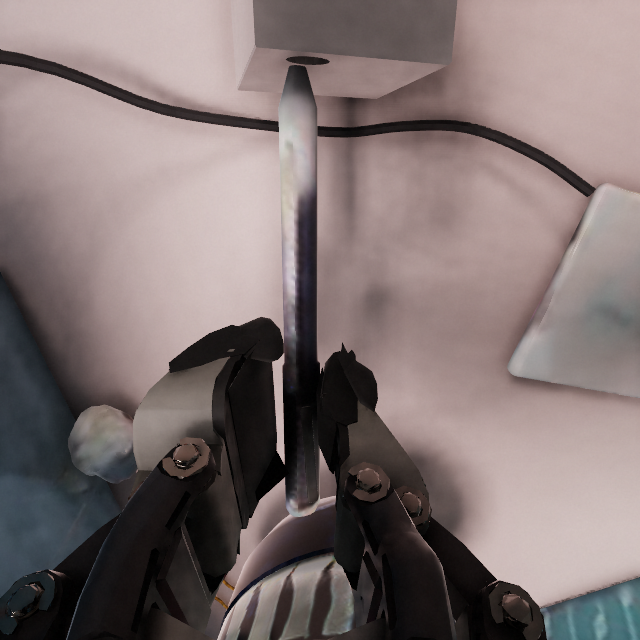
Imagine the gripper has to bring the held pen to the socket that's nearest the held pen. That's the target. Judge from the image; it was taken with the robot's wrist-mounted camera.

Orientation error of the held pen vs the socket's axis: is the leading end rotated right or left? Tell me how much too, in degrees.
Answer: 0 deg
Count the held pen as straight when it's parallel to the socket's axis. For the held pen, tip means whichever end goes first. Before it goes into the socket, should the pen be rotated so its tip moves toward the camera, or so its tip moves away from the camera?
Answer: It should be rotated so its tip moves toward the camera.
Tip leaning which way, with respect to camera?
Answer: Away from the camera.
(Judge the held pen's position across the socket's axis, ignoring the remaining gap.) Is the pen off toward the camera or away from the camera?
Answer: away from the camera
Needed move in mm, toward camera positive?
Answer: 1.8 mm
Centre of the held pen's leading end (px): (297, 67)
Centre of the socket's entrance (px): (308, 60)
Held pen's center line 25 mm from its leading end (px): (299, 165)
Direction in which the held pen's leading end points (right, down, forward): [0.00, -0.97, -0.23]
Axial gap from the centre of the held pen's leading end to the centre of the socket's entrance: 1.0 mm
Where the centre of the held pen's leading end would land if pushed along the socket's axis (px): (297, 62)
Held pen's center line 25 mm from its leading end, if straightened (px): (299, 166)
